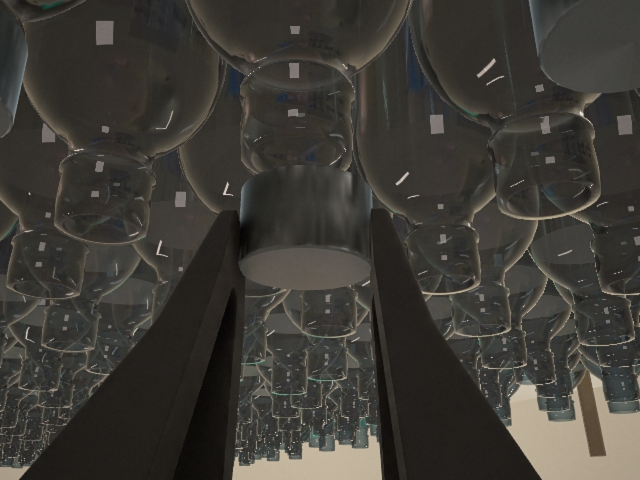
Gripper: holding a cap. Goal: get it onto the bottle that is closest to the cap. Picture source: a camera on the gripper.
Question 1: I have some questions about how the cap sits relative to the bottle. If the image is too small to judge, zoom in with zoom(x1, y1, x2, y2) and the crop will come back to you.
zoom(220, 40, 490, 310)
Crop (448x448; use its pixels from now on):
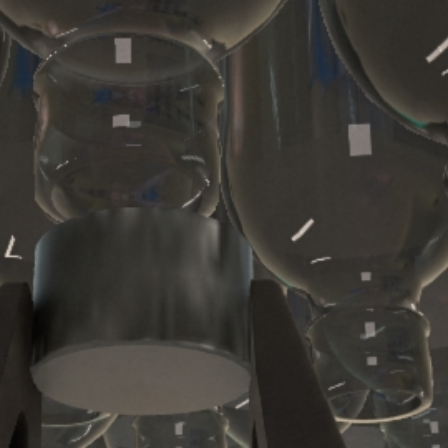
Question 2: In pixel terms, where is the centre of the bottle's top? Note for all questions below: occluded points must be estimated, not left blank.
(127, 199)
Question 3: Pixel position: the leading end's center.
(144, 258)
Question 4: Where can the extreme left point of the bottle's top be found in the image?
(34, 198)
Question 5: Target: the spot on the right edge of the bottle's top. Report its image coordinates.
(219, 201)
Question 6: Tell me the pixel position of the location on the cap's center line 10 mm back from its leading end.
(143, 330)
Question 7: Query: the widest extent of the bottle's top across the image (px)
183
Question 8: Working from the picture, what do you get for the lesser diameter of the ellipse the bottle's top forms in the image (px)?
91
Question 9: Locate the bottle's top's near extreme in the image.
(126, 150)
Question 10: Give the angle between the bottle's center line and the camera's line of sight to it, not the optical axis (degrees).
61
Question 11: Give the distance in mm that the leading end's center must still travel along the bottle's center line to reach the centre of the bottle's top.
9.1 mm
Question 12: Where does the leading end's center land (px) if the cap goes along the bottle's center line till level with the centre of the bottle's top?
(144, 196)
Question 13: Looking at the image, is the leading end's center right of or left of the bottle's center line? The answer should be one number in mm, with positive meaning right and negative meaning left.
2.3
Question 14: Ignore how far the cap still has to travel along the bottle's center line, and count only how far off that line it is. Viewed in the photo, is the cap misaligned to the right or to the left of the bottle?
Right
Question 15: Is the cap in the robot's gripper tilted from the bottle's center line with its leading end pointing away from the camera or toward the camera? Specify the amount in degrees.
1° toward
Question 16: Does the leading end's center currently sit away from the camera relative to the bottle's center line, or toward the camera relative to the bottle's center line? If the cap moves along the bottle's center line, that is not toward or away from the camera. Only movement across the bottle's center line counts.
toward
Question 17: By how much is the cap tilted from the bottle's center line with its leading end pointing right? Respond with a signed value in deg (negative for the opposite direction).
0
